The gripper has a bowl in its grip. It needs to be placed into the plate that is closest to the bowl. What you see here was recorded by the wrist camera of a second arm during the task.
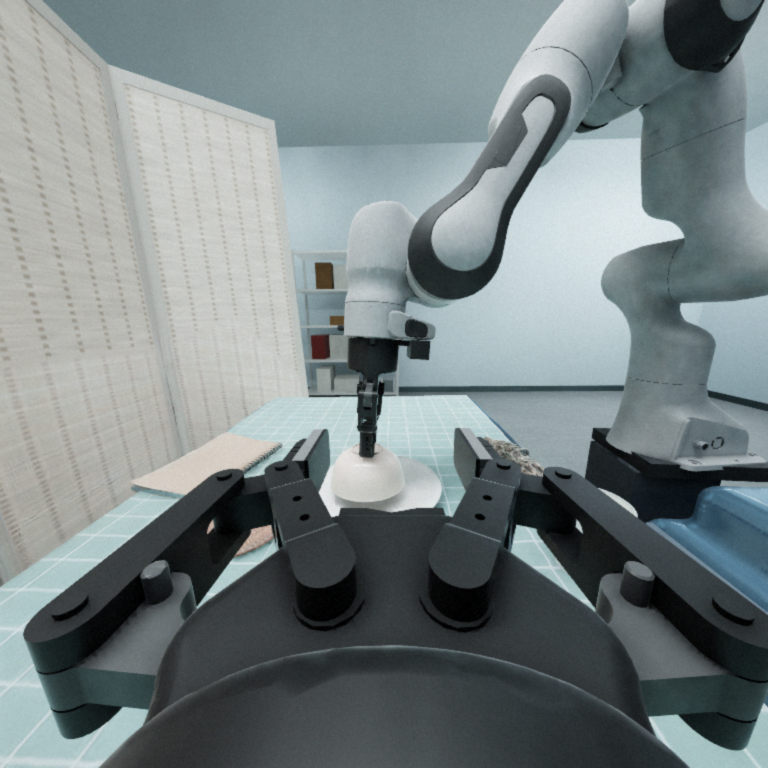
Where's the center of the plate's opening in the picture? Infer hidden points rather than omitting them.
(378, 483)
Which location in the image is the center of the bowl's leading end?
(367, 482)
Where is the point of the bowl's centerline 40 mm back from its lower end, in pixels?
(367, 458)
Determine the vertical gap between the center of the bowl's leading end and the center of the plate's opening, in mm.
9.9 mm
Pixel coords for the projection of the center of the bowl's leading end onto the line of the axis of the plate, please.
(377, 478)
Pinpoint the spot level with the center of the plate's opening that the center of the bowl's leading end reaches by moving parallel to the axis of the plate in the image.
(367, 487)
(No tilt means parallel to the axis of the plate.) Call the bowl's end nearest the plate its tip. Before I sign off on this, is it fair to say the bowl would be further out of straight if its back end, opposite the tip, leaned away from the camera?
Yes
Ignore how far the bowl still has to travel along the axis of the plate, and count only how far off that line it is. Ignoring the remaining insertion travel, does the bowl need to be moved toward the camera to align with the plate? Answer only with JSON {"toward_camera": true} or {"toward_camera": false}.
{"toward_camera": false}
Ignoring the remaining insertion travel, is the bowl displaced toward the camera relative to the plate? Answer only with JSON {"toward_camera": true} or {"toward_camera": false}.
{"toward_camera": true}
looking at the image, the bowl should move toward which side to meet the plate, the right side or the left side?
the right side
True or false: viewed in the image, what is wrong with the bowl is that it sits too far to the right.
False
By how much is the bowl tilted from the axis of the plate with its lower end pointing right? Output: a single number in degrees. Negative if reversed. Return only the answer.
-1
